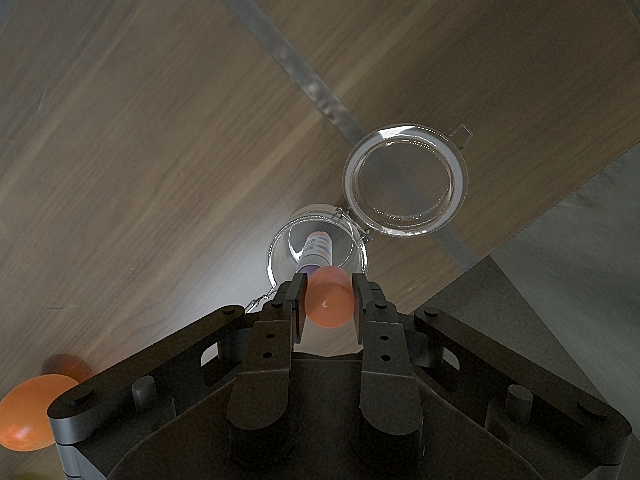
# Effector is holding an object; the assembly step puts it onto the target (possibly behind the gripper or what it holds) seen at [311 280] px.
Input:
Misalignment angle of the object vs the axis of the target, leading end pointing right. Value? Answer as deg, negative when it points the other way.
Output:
0
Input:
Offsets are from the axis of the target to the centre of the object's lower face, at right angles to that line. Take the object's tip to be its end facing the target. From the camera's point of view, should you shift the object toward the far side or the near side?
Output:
The far side
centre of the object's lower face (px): [329, 286]
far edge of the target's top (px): [310, 297]
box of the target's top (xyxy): [293, 263, 330, 297]
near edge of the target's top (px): [313, 263]
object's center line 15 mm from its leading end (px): [329, 297]
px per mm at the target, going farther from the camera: 1.4
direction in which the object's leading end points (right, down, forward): [0.05, -0.25, 0.97]
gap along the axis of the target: 18.8 mm
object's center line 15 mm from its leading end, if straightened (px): [329, 297]
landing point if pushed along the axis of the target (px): [330, 275]
